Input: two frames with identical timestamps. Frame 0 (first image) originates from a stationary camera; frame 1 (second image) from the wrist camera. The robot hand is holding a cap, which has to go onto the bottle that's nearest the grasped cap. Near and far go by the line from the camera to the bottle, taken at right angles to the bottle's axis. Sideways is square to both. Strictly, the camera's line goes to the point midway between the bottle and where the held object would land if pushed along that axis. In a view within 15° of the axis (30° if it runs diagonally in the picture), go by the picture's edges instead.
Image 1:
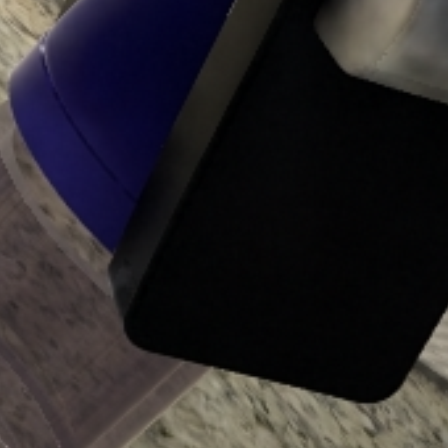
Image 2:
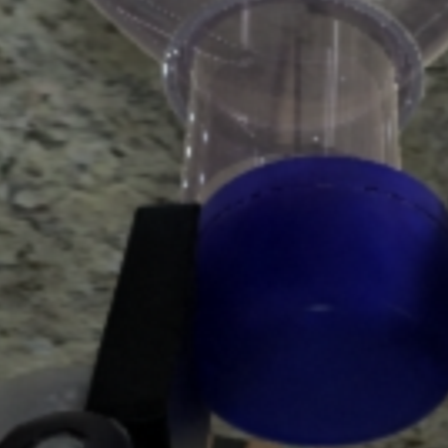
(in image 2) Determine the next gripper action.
Move the cap 3.8 mm to the left and 2.7 mm toward the viewer. Then slide it straight on.
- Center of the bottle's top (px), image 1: (121, 223)
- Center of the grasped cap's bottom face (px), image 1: (156, 204)
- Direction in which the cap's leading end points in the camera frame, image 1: [-0.64, 0.64, 0.43]
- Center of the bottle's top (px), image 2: (291, 215)
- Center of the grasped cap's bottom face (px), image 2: (324, 241)
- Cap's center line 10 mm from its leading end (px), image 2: (324, 313)
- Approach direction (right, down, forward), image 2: [-0.03, -0.77, 0.64]
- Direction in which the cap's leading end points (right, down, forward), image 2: [-0.04, -0.75, 0.66]
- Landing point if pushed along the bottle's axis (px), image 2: (324, 230)
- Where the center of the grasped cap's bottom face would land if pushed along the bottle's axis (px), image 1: (142, 217)
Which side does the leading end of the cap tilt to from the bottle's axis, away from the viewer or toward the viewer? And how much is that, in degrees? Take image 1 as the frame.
0°
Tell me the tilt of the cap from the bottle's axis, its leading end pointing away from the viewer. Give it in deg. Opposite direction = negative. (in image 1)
0
